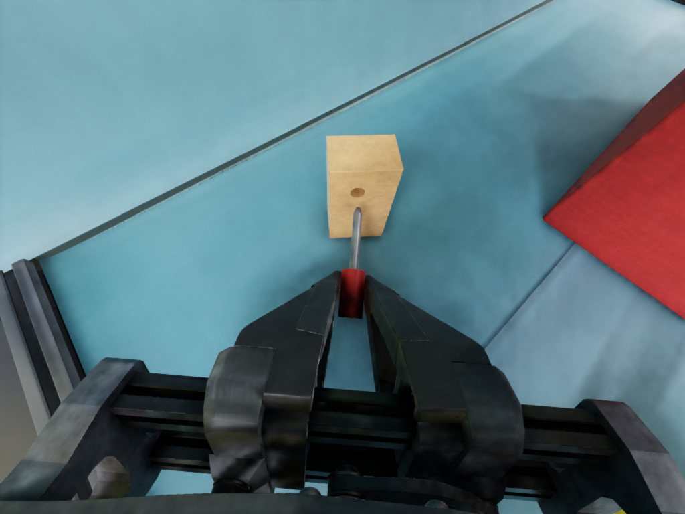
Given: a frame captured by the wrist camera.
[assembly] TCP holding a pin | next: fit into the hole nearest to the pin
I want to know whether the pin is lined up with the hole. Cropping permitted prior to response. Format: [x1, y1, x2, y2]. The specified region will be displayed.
[310, 170, 410, 270]
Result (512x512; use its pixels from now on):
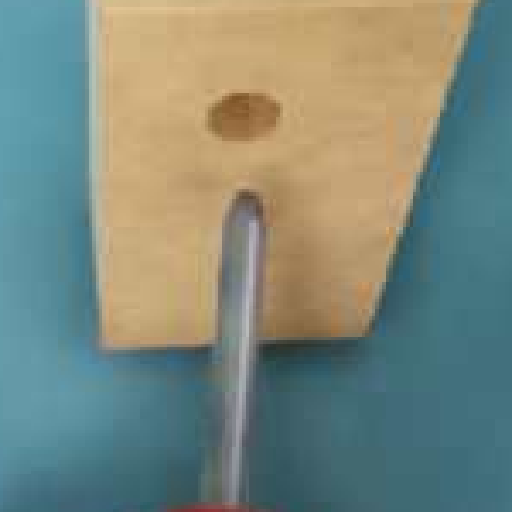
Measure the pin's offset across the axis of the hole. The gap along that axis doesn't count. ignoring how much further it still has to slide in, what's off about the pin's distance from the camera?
it's too far
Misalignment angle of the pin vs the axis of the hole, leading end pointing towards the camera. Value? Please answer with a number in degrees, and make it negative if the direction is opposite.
13
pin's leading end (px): [247, 193]
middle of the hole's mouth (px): [243, 117]
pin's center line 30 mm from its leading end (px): [228, 446]
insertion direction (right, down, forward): [-0.08, -0.89, 0.44]
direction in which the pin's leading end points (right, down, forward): [0.08, -0.98, 0.20]
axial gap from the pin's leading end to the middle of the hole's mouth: 7 mm
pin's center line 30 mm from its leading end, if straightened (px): [278, 422]
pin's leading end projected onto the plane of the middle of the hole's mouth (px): [240, 144]
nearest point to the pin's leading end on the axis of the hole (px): [249, 166]
